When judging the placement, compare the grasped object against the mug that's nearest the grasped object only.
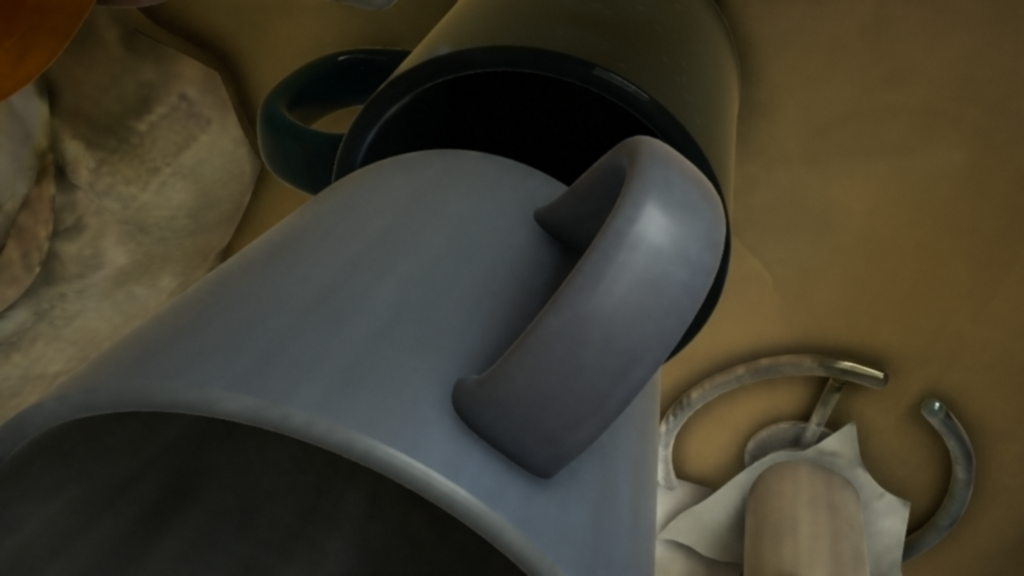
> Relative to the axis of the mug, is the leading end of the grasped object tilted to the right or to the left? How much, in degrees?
right, 2 deg
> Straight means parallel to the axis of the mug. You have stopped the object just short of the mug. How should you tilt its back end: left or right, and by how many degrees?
Right, 2°
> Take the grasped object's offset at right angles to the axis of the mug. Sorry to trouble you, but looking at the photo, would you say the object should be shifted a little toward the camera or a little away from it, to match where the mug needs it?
away
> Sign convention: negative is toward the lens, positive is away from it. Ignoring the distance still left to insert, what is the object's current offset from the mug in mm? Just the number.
-1
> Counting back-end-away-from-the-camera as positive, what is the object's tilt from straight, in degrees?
-7 degrees
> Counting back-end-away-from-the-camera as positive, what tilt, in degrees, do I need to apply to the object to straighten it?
7 degrees
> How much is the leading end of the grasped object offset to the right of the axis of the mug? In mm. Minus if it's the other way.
-4
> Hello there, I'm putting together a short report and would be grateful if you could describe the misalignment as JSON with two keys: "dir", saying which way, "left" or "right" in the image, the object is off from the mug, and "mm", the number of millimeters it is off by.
{"dir": "left", "mm": 4}
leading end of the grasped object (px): (471, 321)
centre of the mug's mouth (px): (520, 248)
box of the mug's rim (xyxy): [344, 70, 711, 385]
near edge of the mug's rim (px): (590, 87)
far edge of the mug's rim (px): (468, 368)
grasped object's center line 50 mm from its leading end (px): (382, 489)
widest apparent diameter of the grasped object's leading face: 369 px
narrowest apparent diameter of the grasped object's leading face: 297 px
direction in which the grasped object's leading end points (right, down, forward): [0.24, -0.50, 0.83]
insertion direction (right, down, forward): [0.24, -0.60, 0.77]
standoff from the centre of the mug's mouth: 31 mm
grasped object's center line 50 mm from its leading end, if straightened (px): (386, 514)
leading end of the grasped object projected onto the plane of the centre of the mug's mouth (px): (507, 239)
